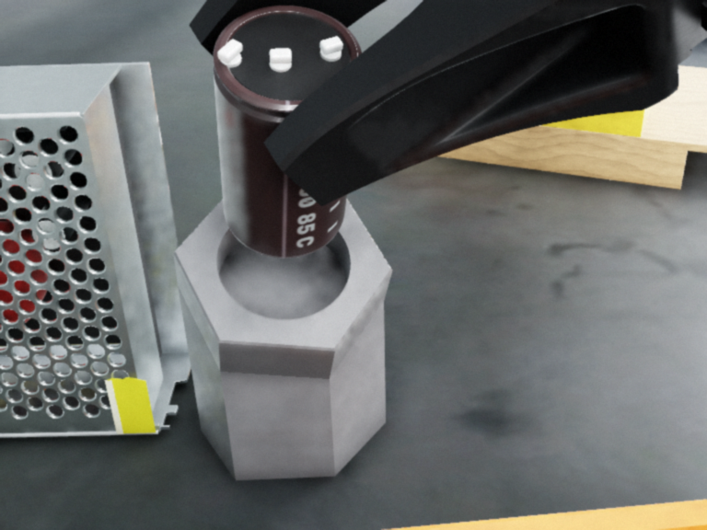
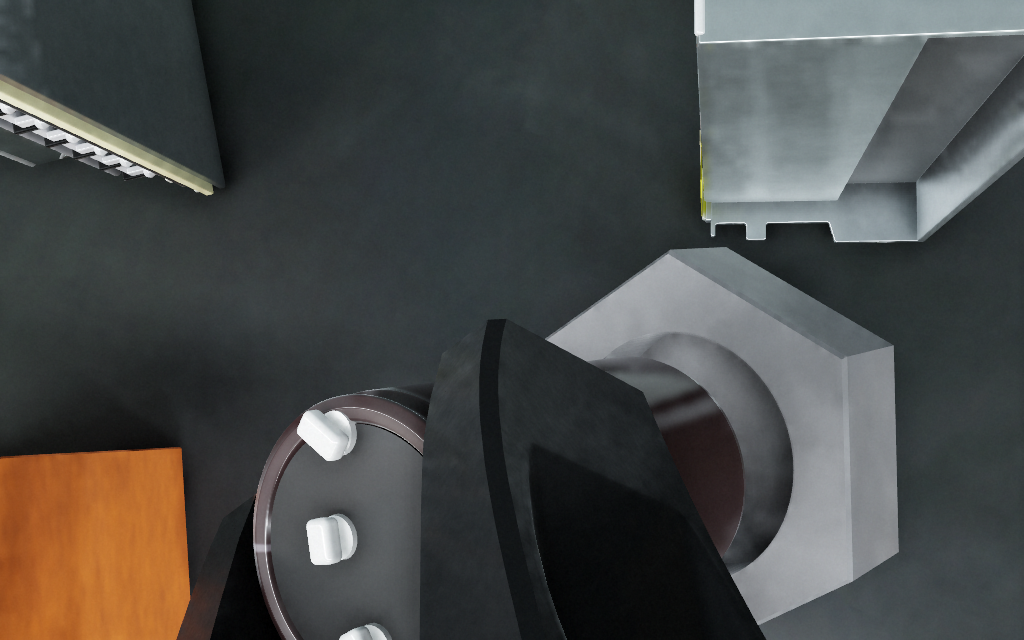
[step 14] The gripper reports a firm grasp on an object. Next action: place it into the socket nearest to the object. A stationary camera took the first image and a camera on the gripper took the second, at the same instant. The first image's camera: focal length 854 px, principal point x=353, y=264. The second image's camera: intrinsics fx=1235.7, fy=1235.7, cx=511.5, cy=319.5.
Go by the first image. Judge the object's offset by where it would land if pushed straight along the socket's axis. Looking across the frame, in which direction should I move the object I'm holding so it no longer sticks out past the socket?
To the right.
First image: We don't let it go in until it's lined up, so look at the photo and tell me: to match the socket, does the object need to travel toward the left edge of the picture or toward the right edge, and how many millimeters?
Toward the right edge, 0.8 mm
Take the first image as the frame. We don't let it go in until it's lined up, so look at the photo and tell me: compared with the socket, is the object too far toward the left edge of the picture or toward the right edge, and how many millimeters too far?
Toward the left edge, 0.8 mm
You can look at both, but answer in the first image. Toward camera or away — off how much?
4.1 mm away from the camera.
